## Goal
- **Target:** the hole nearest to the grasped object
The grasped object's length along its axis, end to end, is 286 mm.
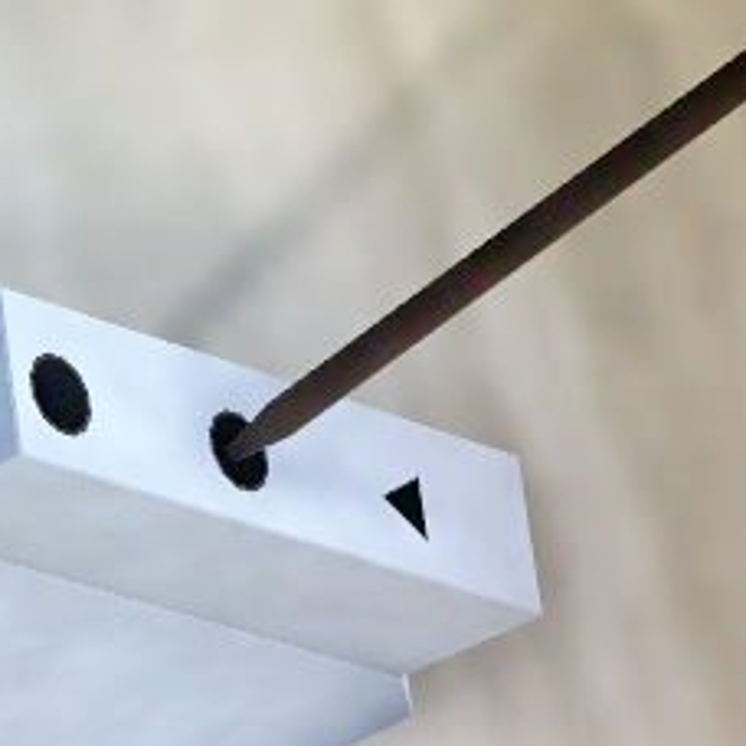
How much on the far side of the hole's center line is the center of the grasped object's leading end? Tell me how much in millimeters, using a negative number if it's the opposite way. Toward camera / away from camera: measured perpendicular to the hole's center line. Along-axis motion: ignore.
-3.4
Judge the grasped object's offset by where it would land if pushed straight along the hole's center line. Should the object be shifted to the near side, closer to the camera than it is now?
No
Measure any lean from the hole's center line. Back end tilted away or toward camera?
away
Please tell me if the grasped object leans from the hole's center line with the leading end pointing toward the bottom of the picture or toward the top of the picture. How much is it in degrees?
Down, 9.7°
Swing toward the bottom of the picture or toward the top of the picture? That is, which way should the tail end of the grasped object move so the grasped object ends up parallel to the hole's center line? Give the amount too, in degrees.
Down, 9.7°
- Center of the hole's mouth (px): (239, 450)
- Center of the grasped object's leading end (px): (227, 458)
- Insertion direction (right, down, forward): [-0.71, 0.34, 0.61]
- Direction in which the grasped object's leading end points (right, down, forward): [-0.69, 0.51, 0.51]
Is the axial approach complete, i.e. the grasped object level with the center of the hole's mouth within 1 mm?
Yes
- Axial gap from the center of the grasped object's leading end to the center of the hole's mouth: 0.4 mm
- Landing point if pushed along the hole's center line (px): (224, 459)
